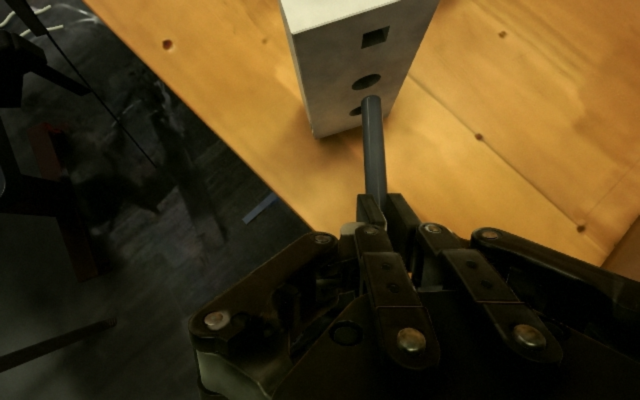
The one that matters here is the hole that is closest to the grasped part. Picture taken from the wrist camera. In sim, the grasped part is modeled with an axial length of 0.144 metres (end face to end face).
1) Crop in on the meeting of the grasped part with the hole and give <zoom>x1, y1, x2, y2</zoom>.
<zoom>310, 40, 430, 160</zoom>
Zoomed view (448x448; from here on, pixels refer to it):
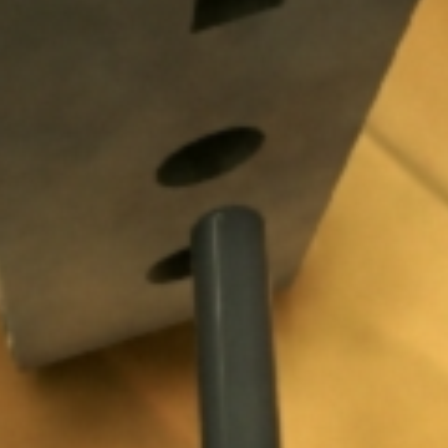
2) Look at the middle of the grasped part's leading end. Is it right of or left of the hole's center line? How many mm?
0 mm
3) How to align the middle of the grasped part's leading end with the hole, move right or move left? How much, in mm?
0 mm
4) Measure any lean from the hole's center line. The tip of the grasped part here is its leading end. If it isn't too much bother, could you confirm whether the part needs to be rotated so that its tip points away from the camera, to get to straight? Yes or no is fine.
No
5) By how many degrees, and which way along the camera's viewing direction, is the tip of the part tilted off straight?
12° away from the camera
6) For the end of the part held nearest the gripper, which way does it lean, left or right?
left
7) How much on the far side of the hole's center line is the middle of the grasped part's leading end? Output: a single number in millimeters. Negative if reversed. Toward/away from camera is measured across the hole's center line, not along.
-4
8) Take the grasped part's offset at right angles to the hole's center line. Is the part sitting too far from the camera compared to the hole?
No
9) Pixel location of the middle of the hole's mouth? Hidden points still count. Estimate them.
(209, 158)
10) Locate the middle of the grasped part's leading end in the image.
(228, 219)
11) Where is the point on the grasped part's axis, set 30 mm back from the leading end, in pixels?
(240, 408)
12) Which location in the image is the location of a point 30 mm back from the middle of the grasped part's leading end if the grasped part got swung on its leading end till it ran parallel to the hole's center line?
(292, 409)
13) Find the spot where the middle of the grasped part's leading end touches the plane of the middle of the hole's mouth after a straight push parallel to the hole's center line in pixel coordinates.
(204, 149)
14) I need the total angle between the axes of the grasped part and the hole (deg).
18 deg
